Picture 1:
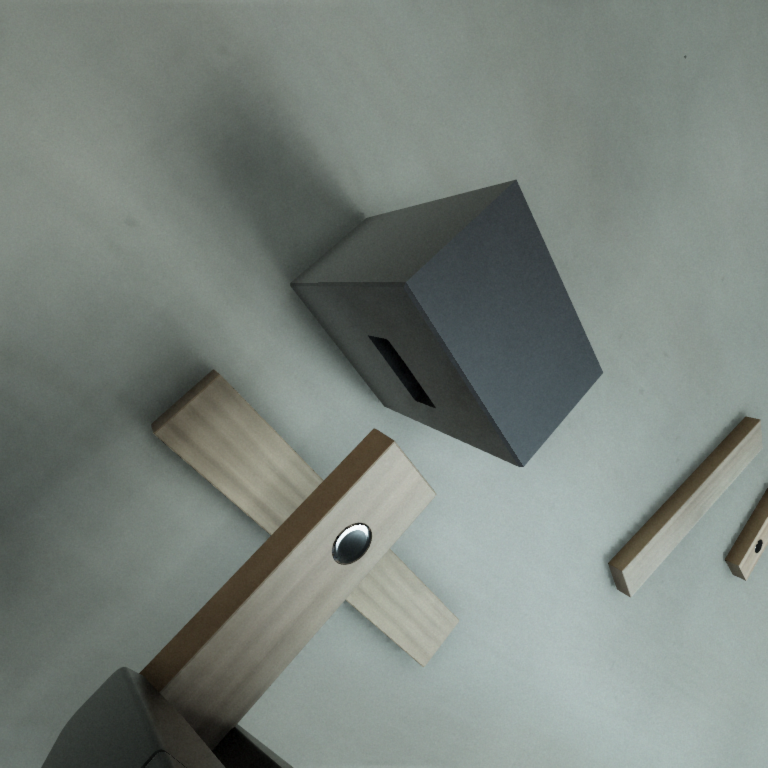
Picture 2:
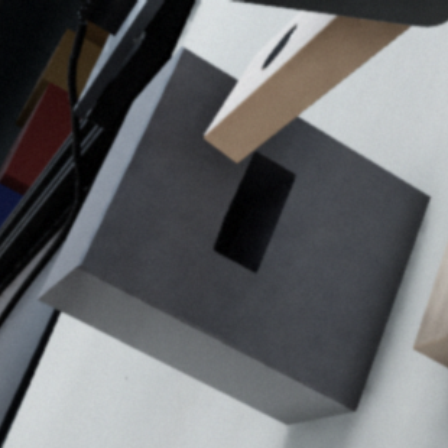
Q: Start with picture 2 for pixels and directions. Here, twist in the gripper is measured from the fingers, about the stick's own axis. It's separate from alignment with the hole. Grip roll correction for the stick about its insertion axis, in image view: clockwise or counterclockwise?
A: counterclockwise
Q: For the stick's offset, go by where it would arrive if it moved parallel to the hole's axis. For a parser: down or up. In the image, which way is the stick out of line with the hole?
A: up
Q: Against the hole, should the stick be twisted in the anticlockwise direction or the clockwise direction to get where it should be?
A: anticlockwise
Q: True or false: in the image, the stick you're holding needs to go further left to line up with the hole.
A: False
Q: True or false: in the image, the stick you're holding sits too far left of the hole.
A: True
